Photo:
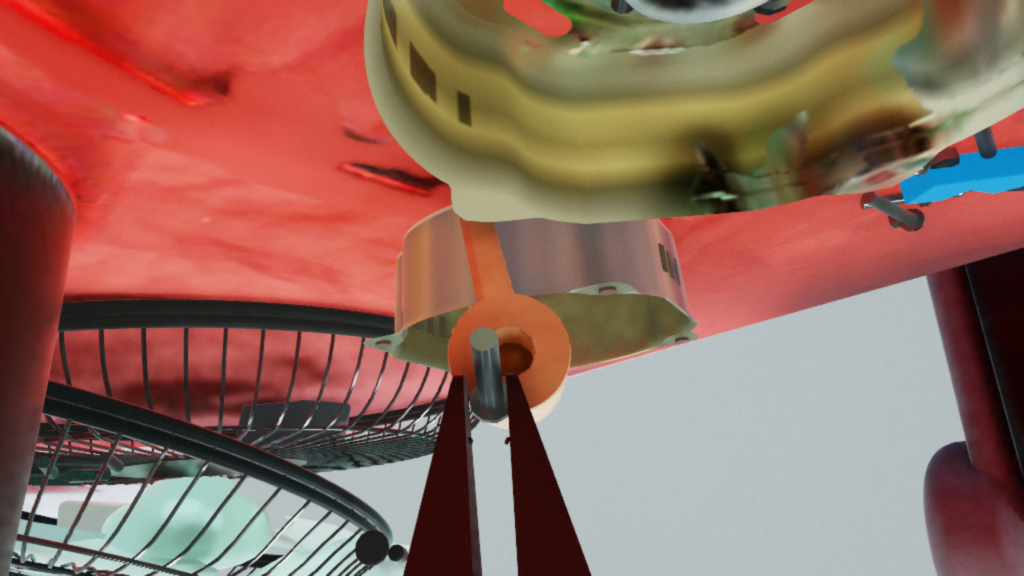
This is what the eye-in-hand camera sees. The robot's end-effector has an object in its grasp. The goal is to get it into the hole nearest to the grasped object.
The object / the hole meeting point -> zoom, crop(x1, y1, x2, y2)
crop(310, 266, 620, 576)
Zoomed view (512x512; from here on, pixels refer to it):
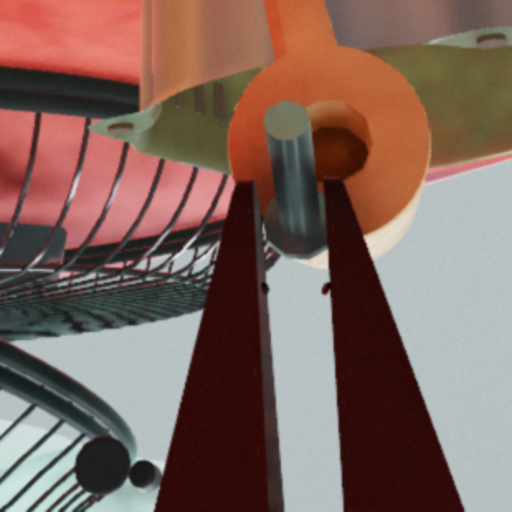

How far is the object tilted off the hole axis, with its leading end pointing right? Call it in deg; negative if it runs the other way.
1.1

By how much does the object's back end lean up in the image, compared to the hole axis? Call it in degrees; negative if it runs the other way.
18.3

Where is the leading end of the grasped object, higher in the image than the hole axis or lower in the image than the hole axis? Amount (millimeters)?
Lower, 10.1 mm

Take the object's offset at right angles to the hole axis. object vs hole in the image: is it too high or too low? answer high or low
low
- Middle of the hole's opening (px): [328, 141]
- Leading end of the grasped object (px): [302, 233]
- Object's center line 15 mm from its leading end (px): [289, 140]
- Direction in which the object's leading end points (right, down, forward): [0.04, 0.60, 0.80]
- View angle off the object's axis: 27.0 deg
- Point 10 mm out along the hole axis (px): [325, 114]

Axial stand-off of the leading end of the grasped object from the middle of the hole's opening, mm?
Can't tell exactly when looking along the axis: roughly 8 to 19 mm. A side view would help.
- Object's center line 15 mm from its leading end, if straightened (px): [291, 202]
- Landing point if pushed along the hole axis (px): [307, 248]
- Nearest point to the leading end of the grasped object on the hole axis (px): [325, 116]
